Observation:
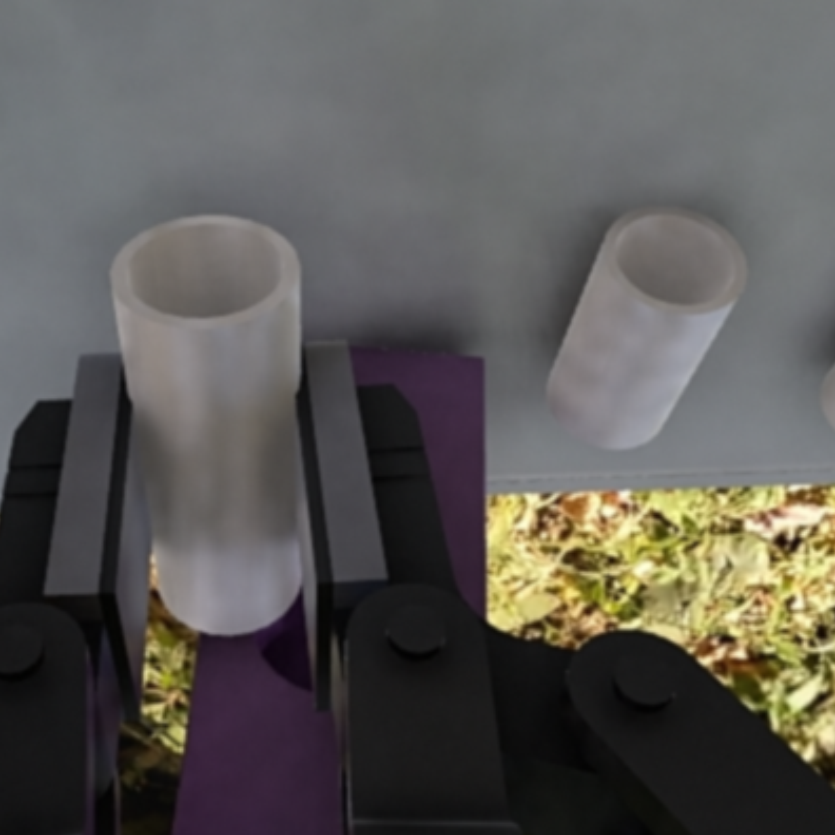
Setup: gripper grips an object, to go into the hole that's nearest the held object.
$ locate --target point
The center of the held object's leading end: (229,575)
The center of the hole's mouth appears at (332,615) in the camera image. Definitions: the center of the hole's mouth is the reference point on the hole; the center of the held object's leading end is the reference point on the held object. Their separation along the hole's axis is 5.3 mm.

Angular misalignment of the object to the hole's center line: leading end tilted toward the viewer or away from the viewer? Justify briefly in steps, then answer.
If it were straight, the object would be seen about 25° from end-on
It's seen about 38° from end-on
Its rear end leans 38 - 25 = 13° away from the viewer, so its leading end points toward the viewer
So: Toward
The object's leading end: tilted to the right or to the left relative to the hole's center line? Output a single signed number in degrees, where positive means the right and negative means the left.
3
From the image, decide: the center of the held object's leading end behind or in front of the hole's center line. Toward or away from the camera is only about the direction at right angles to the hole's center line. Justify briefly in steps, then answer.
Leading end at (229,575), hole at (332,615)
Gap along the axis ≈ 5.3 mm
Pushed straight in, it lands at (230,591)
Its miss has a component of 16.4 px away from the viewer
Scale that way ≈ 6.81 px/mm
Offset = 16.4 / 6.81 = 2.4 mm
So: Behind
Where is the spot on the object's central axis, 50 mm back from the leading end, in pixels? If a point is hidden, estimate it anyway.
(205,268)
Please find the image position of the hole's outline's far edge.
(335,541)
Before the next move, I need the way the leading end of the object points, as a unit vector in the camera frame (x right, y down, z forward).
[0.03, 0.71, 0.71]
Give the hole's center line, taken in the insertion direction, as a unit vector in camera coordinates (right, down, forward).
[-0.02, 0.52, 0.85]
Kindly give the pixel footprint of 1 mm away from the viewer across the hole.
6.9
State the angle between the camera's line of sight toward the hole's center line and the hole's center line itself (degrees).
23°
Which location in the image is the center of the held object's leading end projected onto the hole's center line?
(335,599)
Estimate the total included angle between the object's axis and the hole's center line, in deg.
14°
